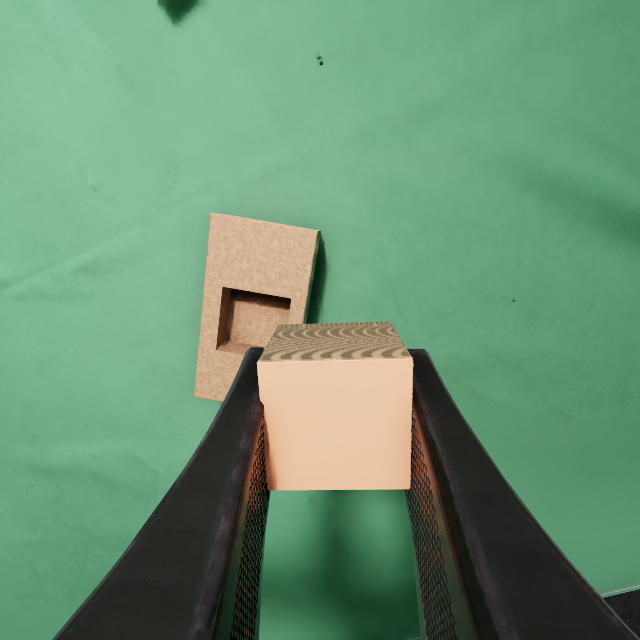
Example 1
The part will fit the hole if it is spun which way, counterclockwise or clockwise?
clockwise
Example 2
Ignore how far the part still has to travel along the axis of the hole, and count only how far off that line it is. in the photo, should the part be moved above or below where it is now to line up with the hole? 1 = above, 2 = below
2
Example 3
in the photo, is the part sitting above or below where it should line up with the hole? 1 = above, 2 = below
1
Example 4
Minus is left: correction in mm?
-42.6 mm
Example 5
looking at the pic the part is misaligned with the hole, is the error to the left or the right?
to the right
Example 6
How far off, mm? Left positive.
-42.6 mm
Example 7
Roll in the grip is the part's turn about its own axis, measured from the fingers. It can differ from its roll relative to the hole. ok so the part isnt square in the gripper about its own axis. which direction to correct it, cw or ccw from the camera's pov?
cw
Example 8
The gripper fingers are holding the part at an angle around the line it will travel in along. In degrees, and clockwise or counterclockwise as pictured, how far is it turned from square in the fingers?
2 degrees, counterclockwise
